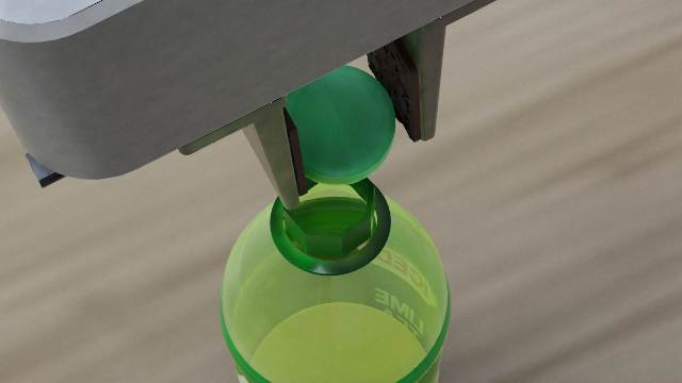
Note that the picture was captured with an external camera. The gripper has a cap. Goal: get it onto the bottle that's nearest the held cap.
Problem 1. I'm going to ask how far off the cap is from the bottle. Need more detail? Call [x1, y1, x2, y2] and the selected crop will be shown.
[210, 10, 490, 290]
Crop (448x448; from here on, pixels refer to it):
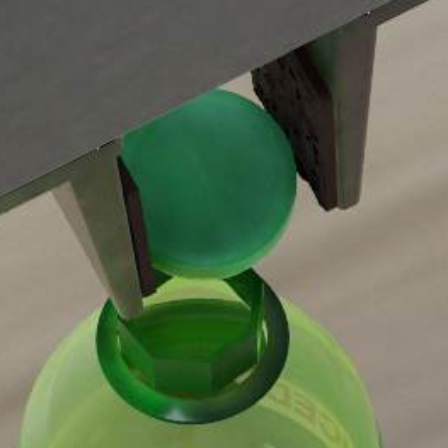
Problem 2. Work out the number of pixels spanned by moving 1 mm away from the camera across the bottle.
5.4
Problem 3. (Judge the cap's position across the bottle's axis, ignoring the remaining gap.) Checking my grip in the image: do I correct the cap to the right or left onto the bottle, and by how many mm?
Left, 2.7 mm
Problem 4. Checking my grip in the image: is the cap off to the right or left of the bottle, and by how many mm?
Right, 2.7 mm
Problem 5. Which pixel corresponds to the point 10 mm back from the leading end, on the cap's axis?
(203, 181)
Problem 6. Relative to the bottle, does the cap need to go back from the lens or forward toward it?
Forward toward the lens, 11.5 mm.
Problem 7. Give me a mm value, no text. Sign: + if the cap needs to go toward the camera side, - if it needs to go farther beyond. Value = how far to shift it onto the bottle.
11.5
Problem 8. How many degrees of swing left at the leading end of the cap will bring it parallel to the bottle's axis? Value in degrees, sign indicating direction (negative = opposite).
-2
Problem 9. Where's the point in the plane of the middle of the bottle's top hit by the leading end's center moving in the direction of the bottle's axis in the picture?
(204, 236)
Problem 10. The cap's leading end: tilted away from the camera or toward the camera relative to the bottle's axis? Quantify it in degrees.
19° away
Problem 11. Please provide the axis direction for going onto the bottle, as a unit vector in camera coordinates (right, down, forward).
[0.02, 0.48, 0.88]
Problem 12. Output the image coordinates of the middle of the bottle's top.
(190, 299)
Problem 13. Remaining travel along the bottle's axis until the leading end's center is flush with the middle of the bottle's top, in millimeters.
14.6 mm
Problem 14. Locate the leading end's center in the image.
(201, 193)
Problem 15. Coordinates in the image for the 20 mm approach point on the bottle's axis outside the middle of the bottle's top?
(187, 239)
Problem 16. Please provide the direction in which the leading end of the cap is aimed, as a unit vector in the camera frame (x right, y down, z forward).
[-0.03, 0.16, 0.99]
